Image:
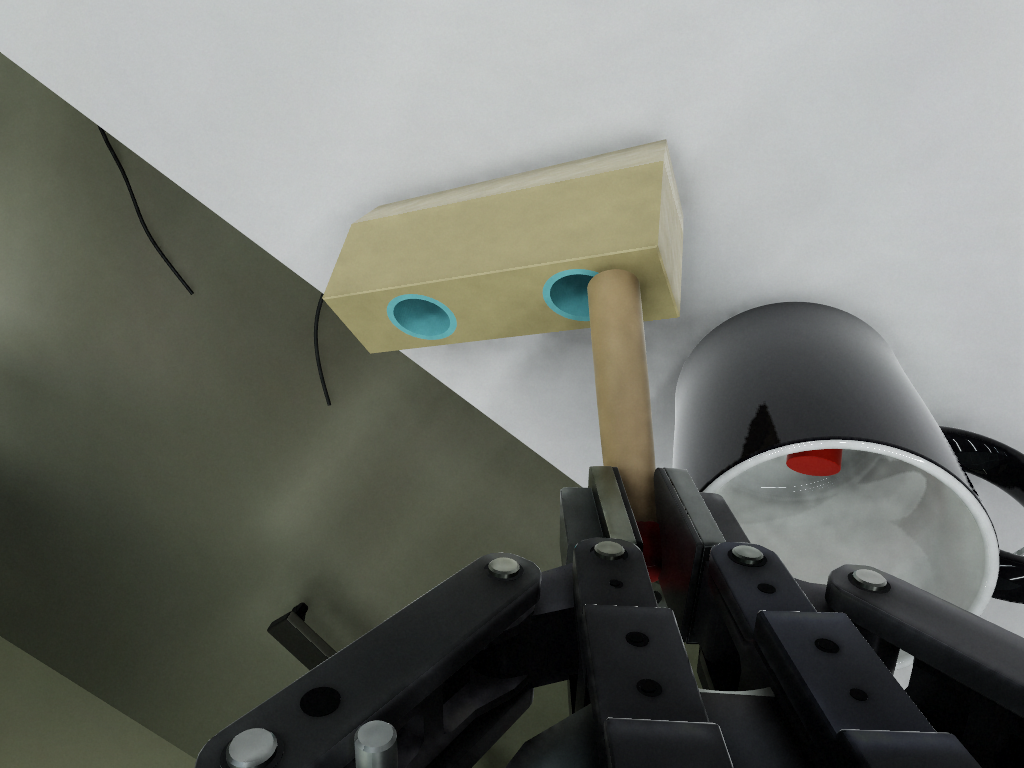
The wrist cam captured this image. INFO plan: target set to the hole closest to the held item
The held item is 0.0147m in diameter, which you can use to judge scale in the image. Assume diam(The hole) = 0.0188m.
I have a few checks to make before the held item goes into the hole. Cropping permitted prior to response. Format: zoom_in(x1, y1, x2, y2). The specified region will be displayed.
zoom_in(450, 160, 740, 450)
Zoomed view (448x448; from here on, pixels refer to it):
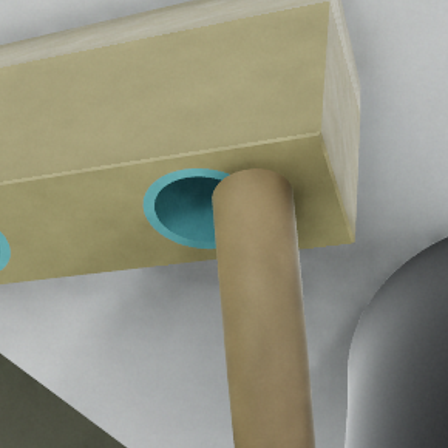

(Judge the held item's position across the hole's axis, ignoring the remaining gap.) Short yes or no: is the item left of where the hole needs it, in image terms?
No

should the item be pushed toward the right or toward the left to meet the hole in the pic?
toward the left

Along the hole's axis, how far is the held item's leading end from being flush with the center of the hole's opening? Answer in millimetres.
1.9 mm

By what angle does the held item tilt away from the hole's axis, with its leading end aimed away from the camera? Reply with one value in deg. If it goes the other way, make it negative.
+1

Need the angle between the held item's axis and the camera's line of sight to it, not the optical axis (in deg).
48°

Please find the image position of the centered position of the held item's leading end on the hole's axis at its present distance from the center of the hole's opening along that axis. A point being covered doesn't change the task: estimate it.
[202, 217]

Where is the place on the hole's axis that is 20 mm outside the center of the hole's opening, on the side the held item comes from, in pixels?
[191, 294]

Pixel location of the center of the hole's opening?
[203, 210]

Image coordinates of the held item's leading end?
[252, 196]

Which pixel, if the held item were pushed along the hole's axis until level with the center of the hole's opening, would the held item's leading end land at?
[253, 189]

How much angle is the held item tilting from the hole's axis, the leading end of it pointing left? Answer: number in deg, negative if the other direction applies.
+8

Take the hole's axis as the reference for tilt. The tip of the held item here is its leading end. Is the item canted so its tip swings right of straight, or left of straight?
Left

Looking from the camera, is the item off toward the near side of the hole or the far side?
Near side

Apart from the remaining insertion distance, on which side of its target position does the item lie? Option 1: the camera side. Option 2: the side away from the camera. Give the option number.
1

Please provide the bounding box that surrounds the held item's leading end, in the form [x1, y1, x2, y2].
[212, 168, 292, 223]

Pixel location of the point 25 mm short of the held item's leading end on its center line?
[262, 306]

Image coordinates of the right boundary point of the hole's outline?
[252, 215]

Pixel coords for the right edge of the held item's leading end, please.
[292, 196]

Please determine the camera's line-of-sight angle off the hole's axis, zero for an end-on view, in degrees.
49°

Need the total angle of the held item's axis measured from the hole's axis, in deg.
8°
